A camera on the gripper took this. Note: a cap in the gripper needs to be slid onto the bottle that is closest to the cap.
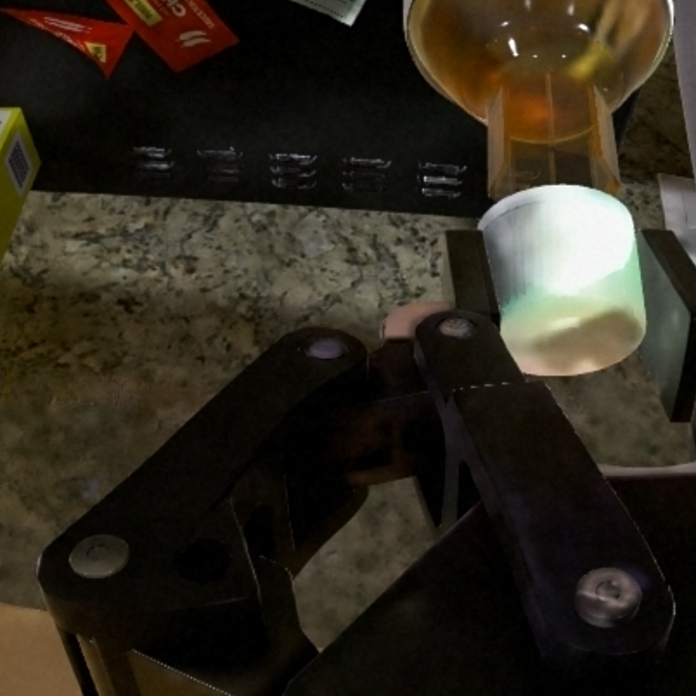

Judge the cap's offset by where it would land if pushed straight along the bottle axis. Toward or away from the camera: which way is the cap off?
Away from the camera
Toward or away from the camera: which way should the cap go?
Toward the camera
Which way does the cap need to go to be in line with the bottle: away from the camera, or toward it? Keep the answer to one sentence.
It needs to go toward the camera.
